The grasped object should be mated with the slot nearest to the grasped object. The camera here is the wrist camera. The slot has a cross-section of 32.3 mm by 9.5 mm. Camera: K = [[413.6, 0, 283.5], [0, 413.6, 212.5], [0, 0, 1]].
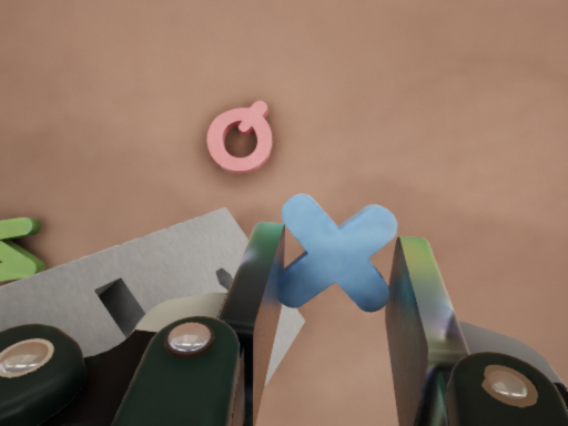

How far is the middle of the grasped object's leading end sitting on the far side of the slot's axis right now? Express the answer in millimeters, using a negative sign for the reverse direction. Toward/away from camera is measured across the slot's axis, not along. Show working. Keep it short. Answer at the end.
Leading end at (281, 296), slot at (144, 338)
Gap along the axis ≈ 34.2 mm
Pushed straight in, it lands at (179, 361)
Its miss has a component of 17.4 px away from the camera
Scale that way ≈ 2.98 px/mm
Offset = 17.4 / 2.98 = 5.8 mm
So: 5.8
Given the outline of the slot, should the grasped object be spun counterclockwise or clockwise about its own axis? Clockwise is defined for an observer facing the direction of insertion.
Clockwise
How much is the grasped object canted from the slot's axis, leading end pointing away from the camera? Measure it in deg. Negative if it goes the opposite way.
-11
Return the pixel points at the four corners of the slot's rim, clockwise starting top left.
(93, 290), (120, 277), (192, 382), (171, 405)
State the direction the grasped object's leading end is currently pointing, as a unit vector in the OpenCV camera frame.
[-0.74, 0.66, 0.13]
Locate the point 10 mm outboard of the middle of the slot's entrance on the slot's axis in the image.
(172, 318)
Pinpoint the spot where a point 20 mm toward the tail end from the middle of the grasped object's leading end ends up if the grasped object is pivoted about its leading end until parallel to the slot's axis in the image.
(353, 250)
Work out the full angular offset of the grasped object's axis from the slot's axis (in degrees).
13
